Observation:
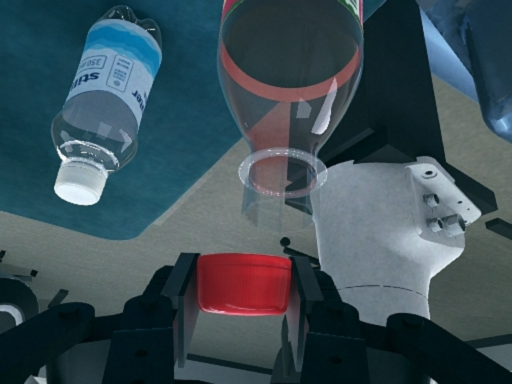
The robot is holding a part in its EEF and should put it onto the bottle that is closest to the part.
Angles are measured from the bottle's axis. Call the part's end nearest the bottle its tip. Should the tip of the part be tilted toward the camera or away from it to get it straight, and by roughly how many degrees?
Away from the camera, 15°

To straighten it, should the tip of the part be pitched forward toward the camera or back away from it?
The tip should be pitched back away from the camera.

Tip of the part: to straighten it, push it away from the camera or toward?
Away

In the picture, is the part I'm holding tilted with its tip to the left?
Yes

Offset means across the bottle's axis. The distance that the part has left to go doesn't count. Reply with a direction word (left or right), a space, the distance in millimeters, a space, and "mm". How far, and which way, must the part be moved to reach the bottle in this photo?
right 11.0 mm

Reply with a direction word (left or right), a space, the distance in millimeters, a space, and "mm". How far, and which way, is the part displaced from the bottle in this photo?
left 11.0 mm

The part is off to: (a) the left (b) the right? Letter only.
a

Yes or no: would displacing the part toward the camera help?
Yes
